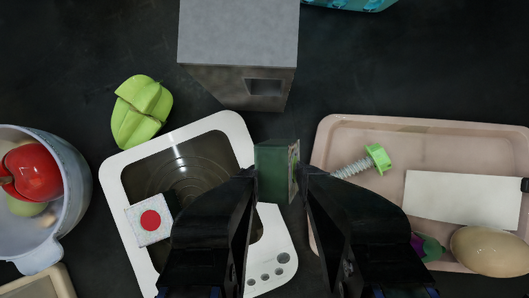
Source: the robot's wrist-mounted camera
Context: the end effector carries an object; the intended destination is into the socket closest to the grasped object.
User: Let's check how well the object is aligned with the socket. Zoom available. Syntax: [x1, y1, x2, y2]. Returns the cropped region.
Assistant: [170, 40, 360, 230]
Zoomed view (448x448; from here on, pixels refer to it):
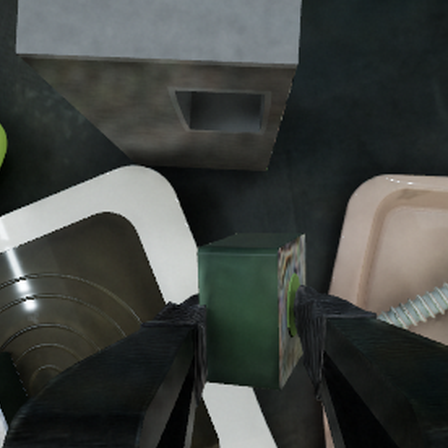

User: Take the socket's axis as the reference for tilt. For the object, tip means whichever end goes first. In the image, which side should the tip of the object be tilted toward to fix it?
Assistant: Right

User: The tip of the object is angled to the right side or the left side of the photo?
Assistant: It is angled to the left side.

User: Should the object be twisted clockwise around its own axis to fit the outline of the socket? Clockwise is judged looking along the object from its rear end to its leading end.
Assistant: Yes

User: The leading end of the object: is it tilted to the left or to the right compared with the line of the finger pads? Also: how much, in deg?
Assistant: 0 degrees

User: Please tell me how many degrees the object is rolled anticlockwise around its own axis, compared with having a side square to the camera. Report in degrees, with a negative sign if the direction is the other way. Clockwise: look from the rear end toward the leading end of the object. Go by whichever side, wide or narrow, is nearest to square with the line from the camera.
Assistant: 16

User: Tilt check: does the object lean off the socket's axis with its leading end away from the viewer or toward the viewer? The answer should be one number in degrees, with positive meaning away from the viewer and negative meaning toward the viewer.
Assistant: -9

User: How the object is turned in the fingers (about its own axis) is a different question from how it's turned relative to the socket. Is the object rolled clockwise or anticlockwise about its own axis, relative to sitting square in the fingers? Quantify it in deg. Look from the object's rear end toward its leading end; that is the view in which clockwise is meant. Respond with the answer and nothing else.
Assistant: 18 degrees anticlockwise
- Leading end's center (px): (256, 239)
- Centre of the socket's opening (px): (222, 114)
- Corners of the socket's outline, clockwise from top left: (173, 90), (266, 94), (260, 132), (188, 129)
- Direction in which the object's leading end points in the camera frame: [-0.03, -0.99, -0.15]
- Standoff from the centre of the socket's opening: 3.54 cm
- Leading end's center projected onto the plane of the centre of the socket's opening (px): (262, 116)
